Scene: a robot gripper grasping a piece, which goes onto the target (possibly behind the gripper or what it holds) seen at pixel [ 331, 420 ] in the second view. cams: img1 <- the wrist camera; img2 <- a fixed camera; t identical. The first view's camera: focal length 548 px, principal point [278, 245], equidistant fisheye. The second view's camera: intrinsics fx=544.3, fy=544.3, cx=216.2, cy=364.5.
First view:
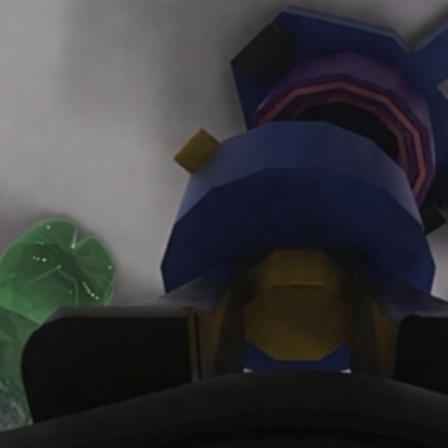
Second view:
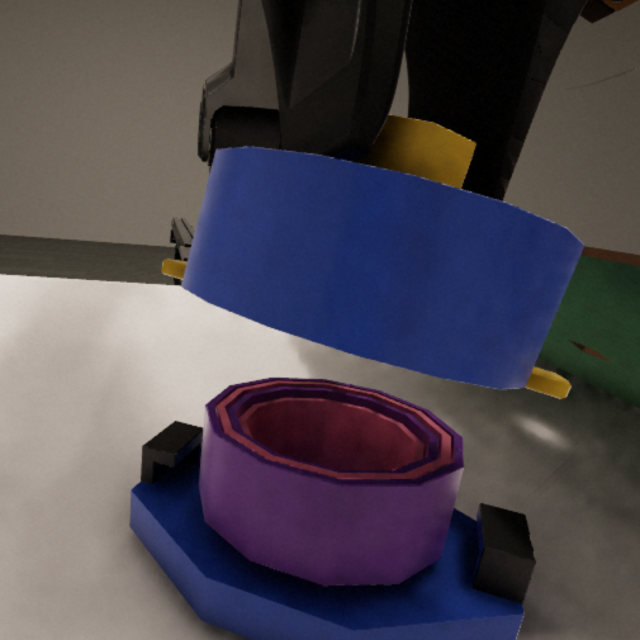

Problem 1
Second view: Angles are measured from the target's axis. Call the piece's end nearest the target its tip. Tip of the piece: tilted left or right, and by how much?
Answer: Left by 9°
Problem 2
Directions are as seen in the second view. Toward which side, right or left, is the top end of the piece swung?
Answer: right
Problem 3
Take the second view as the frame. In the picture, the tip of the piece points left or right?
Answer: left
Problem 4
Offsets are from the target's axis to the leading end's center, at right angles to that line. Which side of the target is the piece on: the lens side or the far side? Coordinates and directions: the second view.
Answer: the lens side
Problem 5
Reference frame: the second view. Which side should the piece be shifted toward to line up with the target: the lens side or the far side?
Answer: the far side
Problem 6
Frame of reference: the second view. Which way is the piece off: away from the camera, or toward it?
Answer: toward
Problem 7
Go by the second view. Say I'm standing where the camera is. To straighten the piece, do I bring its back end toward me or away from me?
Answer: Toward
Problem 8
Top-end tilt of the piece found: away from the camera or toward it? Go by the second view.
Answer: The top end is tilted 7° away from the camera.
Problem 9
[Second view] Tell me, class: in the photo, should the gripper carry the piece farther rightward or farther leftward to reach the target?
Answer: It should carry it farther rightward.
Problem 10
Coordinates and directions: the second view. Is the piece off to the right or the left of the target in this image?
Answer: The left
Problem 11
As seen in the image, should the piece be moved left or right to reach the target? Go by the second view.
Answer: Right
